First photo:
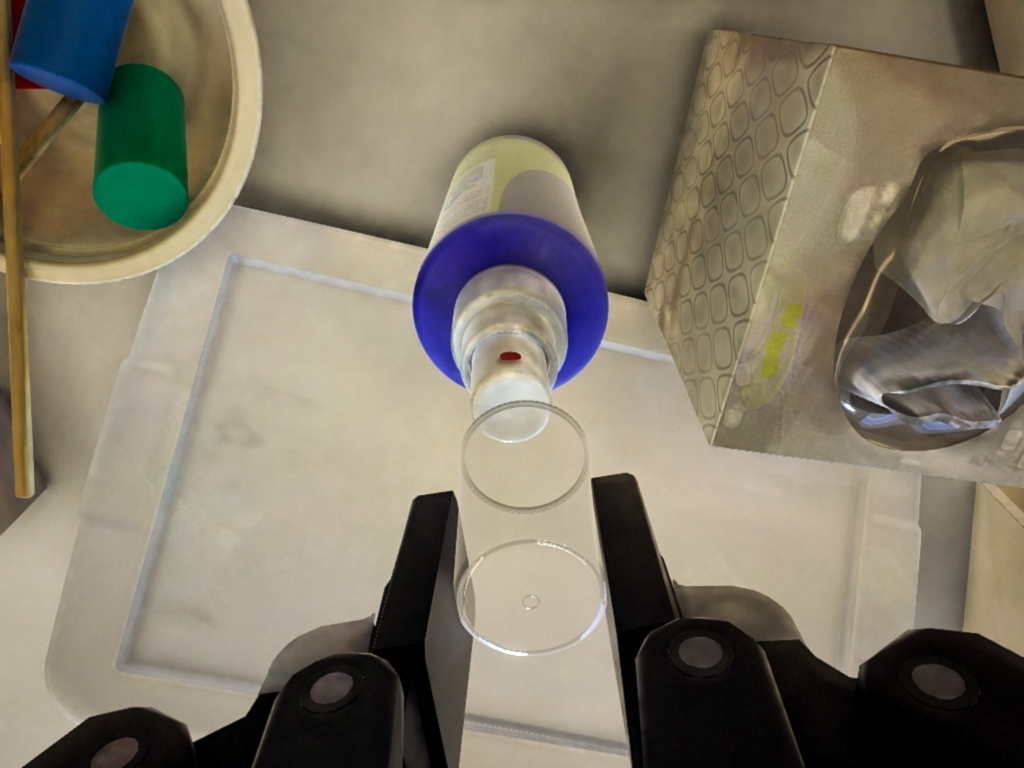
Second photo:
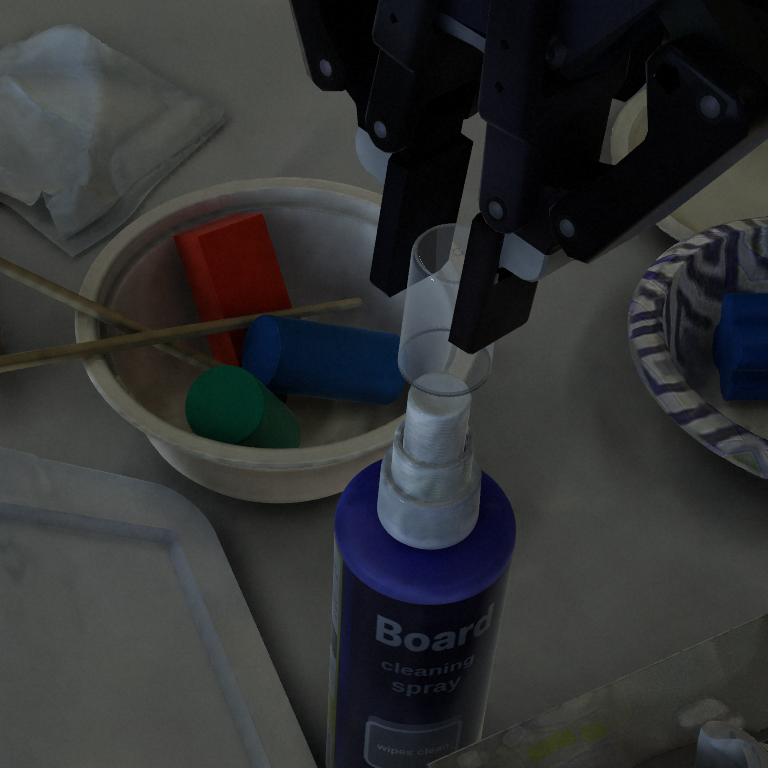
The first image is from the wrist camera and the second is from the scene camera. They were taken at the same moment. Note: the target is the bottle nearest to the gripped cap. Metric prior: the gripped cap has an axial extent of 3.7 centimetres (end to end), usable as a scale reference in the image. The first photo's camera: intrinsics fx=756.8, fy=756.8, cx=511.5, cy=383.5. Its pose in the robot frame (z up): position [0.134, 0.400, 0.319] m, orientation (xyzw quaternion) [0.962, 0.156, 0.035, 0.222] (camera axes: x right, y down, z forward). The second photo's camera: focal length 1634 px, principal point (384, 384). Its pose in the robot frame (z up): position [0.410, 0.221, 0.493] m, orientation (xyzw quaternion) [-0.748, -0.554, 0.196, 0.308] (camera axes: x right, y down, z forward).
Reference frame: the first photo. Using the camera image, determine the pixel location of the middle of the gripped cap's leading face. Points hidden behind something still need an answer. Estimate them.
(524, 457)
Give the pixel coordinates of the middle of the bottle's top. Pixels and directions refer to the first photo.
(511, 409)
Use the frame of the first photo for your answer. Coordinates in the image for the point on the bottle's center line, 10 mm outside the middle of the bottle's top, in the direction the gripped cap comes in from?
(510, 434)
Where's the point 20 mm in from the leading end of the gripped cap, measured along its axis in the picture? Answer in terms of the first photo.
(527, 525)
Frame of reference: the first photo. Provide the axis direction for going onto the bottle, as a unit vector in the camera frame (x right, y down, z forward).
[0.00, -0.44, 0.90]
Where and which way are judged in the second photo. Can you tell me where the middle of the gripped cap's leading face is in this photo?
(444, 362)
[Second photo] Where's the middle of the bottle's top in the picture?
(440, 393)
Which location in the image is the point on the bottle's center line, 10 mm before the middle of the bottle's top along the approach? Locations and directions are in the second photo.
(443, 366)
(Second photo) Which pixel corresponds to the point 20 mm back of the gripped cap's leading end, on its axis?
(451, 304)
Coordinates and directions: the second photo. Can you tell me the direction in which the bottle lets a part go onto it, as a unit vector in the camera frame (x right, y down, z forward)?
[-0.05, 0.68, 0.73]
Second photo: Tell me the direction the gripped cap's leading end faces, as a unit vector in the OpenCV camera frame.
[-0.06, 0.67, 0.74]
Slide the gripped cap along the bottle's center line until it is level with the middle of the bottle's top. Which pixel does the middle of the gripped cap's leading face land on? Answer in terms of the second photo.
(440, 402)
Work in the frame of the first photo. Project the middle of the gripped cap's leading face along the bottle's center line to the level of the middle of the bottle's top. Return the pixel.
(523, 417)
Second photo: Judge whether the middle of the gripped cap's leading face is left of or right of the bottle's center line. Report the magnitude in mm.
0 mm
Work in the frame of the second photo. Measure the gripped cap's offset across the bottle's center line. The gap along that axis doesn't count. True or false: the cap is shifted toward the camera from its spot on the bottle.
True
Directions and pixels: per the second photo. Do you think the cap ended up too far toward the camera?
Yes
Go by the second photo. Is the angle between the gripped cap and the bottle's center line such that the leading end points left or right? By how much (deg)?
0°
